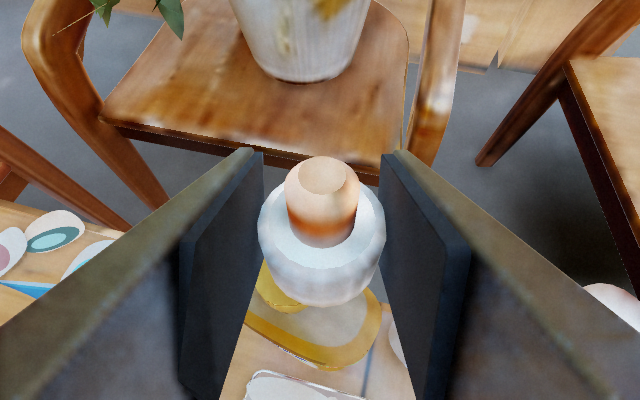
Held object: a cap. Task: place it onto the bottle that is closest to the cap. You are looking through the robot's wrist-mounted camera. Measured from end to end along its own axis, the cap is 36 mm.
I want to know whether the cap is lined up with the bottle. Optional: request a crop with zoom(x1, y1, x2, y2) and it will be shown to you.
zoom(200, 110, 470, 380)
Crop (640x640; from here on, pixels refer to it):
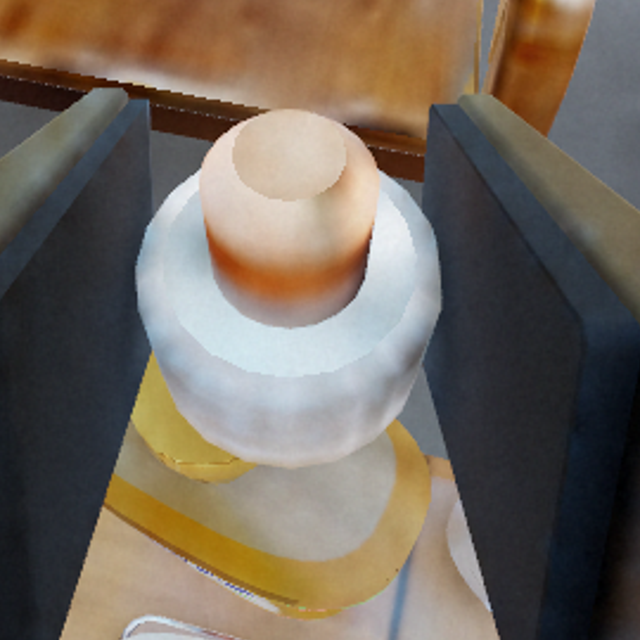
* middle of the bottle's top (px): (205, 381)
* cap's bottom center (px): (289, 335)
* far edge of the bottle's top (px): (192, 307)
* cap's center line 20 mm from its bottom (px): (289, 252)
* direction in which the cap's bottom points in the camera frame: [0.01, 0.54, 0.84]
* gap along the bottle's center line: 31.7 mm
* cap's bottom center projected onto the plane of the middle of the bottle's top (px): (291, 402)
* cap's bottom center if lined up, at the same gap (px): (179, 309)

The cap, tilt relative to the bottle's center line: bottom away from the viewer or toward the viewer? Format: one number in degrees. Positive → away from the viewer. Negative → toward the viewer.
-5

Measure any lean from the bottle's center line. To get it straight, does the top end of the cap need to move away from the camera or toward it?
Toward

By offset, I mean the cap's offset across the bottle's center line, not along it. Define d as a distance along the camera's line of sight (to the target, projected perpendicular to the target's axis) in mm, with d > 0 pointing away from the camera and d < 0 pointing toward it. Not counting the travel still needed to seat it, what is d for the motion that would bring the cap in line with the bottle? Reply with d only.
6.1

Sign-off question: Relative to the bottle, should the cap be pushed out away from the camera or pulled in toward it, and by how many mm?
Out away from the camera, 6.1 mm

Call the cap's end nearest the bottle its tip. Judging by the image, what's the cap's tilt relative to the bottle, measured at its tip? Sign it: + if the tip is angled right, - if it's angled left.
-2°

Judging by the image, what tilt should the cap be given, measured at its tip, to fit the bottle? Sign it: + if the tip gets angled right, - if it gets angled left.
2°

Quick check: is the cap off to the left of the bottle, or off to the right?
It's off to the right.

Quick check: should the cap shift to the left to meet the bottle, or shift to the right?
It should shift to the left.
